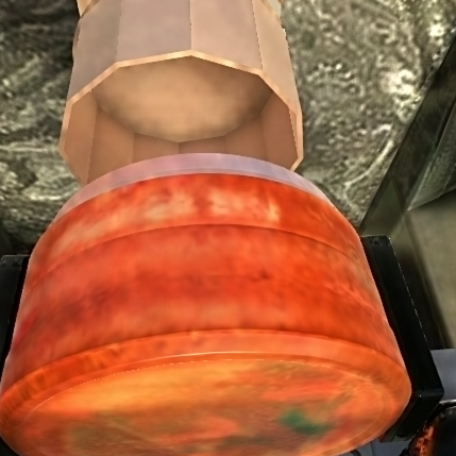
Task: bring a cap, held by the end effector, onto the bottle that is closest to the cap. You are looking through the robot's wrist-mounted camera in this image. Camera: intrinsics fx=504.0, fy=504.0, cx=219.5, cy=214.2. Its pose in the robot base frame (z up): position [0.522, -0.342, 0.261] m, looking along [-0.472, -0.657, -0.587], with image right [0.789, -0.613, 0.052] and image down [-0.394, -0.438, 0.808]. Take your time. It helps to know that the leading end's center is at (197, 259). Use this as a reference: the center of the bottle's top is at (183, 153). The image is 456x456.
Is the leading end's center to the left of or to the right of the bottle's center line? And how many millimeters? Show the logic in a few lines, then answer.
Leading end at (197, 259), bottle at (183, 153)
Gap along the axis ≈ 33.2 mm
Pushed straight on, it lands at (194, 151)
Its miss has a component of 10.8 px to the right
Scale that way ≈ 3.77 px/mm
Offset = 10.8 / 3.77 = 2.9 mm
So: right, 2.9 mm
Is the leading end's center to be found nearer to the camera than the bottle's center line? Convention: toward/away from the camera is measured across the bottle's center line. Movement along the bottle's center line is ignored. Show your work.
Leading end at (197, 259), bottle at (183, 153)
Gap along the axis ≈ 33.2 mm
Pushed straight on, it lands at (194, 151)
Its miss has a component of 1.6 px nearer to the camera
Scale that way ≈ 2.59 px/mm
Offset = 1.6 / 2.59 = 0.6 mm
So: yes
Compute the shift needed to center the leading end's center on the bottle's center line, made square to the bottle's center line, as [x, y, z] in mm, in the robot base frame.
[-2.6, 1.4, 0.0]
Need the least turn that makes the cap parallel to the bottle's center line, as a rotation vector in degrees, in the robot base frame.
[2, -3, 0]
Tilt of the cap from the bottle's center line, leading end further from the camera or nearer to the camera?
further
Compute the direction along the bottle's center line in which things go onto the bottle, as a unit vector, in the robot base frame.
[0.00, 0.00, -1.00]
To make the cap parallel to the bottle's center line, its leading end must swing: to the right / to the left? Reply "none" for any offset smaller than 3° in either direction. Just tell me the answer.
none
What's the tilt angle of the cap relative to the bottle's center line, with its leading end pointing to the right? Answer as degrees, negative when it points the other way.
-1
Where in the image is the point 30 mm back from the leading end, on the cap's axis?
(205, 390)
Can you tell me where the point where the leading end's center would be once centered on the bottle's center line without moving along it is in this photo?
(185, 261)
